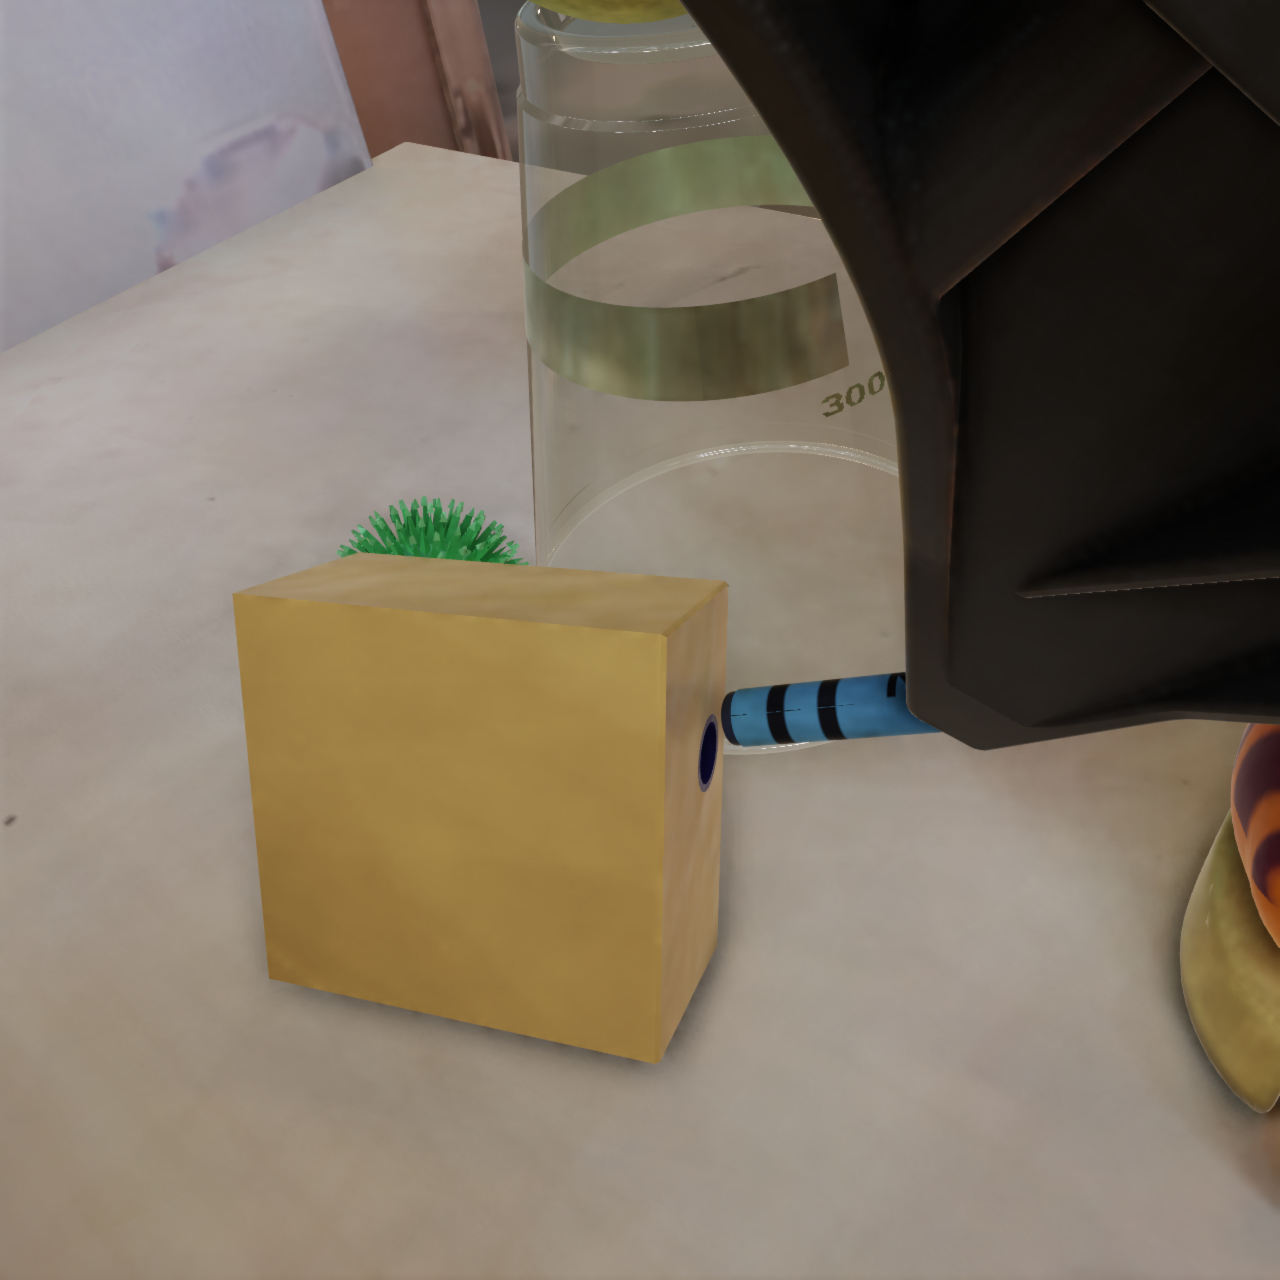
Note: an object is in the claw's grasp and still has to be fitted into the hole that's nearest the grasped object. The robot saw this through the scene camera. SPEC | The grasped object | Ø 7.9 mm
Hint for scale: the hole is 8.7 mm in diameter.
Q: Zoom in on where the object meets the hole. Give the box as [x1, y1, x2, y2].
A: [680, 590, 970, 880]
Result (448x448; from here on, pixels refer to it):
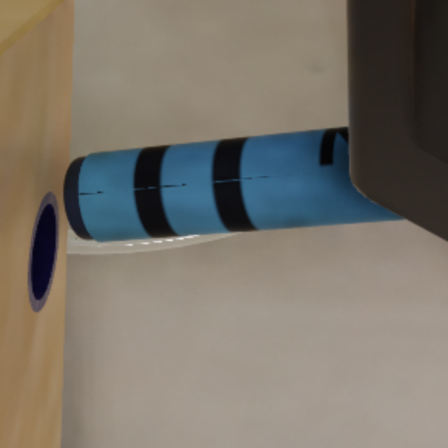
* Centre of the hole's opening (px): (44,251)
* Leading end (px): (79,199)
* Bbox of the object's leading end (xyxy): [60, 157, 97, 241]
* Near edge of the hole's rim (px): (32,251)
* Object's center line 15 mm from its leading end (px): (241,184)
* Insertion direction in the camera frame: [-0.95, -0.09, 0.30]
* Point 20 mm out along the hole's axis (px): (269,280)
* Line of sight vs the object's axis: 65 deg
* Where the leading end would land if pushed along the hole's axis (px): (45,195)
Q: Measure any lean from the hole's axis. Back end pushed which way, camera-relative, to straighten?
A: Away from the camera.
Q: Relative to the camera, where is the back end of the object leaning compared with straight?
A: Toward the camera
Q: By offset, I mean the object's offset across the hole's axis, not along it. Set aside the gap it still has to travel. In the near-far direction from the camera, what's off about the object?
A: It's too near the camera.
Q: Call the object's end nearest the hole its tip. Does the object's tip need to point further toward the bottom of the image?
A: No
